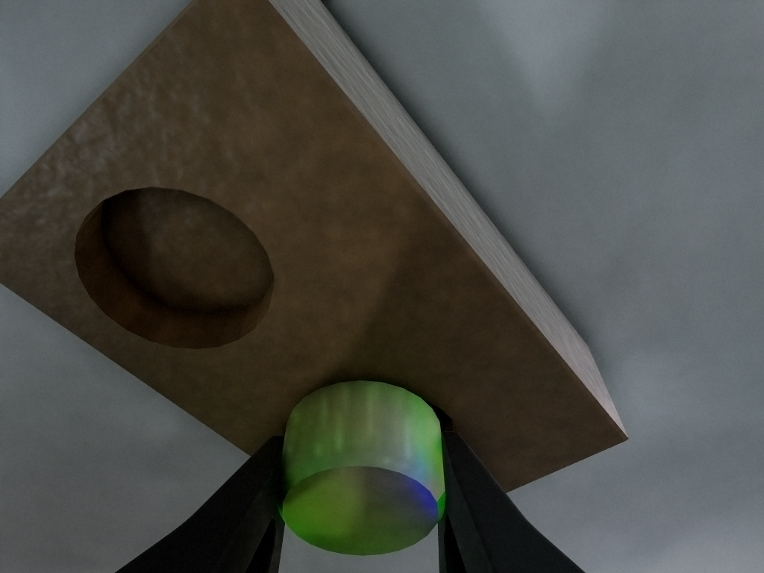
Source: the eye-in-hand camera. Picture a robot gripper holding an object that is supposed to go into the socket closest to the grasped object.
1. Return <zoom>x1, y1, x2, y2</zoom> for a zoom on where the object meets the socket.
<zoom>180, 263, 490, 573</zoom>
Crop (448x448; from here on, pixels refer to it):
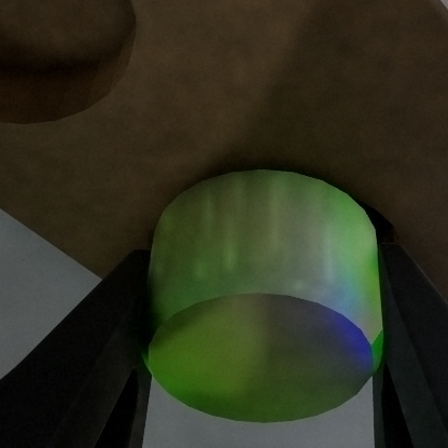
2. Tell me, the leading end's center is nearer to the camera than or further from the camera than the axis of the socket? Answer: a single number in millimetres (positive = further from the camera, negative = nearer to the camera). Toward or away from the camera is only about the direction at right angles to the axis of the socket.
-4.2
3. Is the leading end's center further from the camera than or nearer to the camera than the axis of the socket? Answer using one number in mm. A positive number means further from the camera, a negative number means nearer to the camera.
-4.2
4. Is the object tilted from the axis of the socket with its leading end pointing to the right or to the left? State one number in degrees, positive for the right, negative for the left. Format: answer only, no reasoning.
+1
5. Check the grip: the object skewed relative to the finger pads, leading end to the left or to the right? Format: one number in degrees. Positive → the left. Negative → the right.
+1
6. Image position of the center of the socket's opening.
[293, 265]
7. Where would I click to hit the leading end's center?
[265, 248]
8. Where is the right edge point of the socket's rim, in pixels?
[405, 266]
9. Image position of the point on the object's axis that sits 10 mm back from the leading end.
[263, 312]
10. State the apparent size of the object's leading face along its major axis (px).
224
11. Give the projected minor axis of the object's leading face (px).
146
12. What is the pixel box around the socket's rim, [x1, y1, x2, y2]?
[182, 186, 405, 332]
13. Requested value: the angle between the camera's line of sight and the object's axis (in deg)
51
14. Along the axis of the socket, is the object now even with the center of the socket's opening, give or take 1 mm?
yes
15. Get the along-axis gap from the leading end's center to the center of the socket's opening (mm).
0.7
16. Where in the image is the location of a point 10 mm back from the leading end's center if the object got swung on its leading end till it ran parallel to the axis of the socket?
[263, 311]
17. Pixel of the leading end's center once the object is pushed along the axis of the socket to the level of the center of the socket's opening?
[265, 244]
